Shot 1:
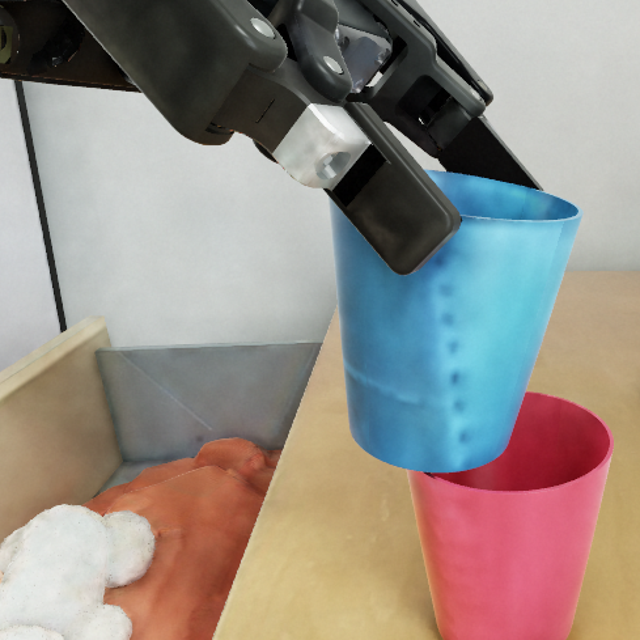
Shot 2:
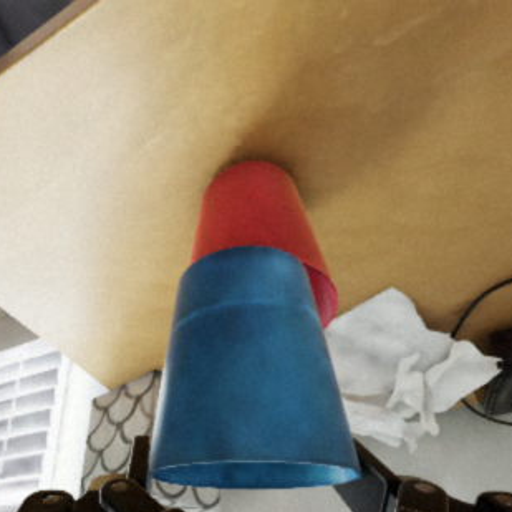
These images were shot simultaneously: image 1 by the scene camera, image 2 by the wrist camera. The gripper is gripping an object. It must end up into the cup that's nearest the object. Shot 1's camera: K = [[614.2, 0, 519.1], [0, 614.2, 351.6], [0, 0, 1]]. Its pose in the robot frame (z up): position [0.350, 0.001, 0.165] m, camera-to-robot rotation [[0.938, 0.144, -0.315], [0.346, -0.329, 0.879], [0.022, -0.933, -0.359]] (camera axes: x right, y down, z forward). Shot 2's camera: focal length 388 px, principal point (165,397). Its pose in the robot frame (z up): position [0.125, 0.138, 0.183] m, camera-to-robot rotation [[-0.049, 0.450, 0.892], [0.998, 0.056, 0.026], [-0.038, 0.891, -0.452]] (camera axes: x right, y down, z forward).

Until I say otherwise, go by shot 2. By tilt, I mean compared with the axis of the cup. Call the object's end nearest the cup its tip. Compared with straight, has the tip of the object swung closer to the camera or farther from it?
closer
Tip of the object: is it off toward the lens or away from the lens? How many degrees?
Toward the lens, 8°
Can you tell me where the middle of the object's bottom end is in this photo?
(240,288)
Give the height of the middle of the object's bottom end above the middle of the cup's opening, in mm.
4.2
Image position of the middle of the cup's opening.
(256,317)
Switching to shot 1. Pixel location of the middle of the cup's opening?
(508,433)
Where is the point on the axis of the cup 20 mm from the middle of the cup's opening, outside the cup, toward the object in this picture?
(508,383)
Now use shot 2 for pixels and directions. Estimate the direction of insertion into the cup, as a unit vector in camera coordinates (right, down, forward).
[0.04, -0.89, 0.45]
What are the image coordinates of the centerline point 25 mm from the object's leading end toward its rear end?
(242,338)
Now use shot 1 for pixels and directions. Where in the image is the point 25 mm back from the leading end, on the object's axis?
(438,364)
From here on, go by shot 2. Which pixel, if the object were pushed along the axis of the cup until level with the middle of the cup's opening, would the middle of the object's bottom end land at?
(240,281)
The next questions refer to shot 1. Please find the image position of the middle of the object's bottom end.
(431,427)
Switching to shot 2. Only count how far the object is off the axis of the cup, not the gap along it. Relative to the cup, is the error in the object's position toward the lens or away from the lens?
Toward the lens
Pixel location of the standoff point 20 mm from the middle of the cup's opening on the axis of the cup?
(259,350)
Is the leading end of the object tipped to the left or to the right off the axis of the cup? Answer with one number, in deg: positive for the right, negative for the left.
1
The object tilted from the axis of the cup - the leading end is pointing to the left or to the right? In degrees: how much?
1 deg right
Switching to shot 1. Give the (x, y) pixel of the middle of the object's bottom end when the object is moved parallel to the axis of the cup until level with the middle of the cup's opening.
(431,438)
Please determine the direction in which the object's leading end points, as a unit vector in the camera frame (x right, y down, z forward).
[-0.16, 0.91, 0.38]
